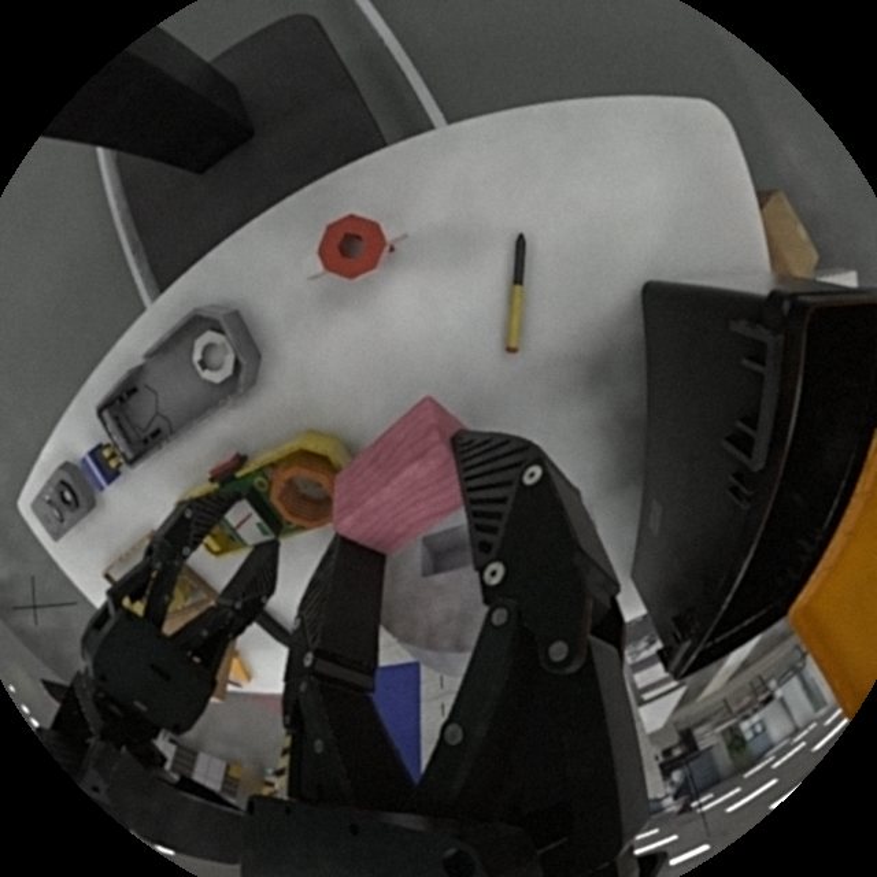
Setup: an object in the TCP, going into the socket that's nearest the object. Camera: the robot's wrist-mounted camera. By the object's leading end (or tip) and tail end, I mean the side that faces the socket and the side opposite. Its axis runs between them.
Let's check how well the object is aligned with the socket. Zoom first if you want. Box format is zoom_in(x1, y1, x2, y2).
zoom_in(250, 340, 580, 670)
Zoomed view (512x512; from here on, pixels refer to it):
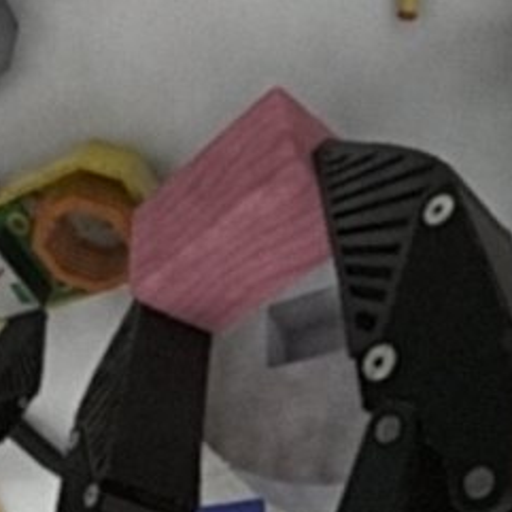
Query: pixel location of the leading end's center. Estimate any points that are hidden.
[283, 243]
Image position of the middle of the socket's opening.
[346, 311]
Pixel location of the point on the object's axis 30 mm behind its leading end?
[209, 197]
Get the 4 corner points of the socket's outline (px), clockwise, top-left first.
[266, 305], [418, 255], [440, 316], [266, 370]
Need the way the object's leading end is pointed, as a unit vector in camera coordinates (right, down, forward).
[0.66, 0.51, 0.56]
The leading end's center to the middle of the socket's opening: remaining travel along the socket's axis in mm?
50.4 mm
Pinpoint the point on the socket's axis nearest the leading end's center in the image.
[298, 208]
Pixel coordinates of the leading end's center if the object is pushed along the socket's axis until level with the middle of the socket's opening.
[336, 347]
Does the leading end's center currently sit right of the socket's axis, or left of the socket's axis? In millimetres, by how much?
left, 8.9 mm
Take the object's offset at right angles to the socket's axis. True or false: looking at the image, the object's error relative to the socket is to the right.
False
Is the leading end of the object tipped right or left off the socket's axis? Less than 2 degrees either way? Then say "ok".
right
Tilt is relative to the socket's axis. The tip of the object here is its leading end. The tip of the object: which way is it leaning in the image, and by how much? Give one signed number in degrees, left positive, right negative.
-24.1°
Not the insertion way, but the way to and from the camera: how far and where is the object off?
14.7 mm too close to the camera
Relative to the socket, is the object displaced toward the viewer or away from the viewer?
Toward the viewer
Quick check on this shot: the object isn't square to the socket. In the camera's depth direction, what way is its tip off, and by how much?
Away from the camera, 10.6°
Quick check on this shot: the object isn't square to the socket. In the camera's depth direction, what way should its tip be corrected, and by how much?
Toward the camera, 10.6°
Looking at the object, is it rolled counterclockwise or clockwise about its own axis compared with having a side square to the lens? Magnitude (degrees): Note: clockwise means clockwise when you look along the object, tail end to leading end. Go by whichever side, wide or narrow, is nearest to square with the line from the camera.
clockwise, 33.9 degrees
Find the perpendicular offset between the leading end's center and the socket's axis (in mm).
17.1 mm
